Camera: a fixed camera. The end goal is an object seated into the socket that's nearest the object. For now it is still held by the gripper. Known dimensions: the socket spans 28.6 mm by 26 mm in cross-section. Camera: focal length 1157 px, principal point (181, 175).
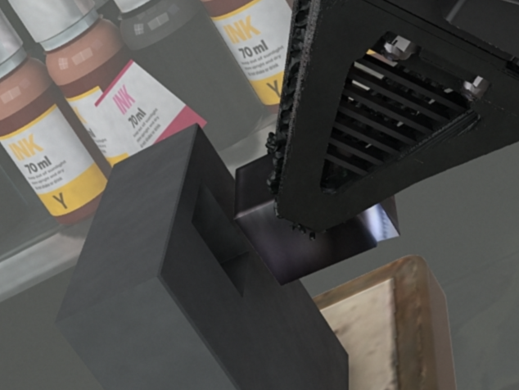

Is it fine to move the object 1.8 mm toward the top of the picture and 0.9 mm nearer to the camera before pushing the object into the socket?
Not yet. Roll the object 7.7° clockwise, as seen from its tail end. Then make that move, and guide it straight in.
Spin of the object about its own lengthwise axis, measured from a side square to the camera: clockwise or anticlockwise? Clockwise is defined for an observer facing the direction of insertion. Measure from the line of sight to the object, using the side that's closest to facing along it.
Anticlockwise
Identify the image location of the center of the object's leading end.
(257, 227)
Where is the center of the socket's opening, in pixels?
(221, 237)
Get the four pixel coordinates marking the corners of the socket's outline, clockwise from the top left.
(201, 178), (249, 250), (242, 298), (191, 222)
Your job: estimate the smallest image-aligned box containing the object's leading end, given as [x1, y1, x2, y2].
[232, 168, 280, 287]
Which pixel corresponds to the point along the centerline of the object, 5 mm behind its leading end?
(272, 220)
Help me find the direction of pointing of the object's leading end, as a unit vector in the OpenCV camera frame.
[-0.85, 0.39, 0.34]
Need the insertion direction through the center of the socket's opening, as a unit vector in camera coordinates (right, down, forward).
[-0.84, 0.41, 0.34]
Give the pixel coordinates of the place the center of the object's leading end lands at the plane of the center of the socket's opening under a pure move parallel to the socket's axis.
(225, 242)
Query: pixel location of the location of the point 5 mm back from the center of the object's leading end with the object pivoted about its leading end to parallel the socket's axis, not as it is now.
(272, 220)
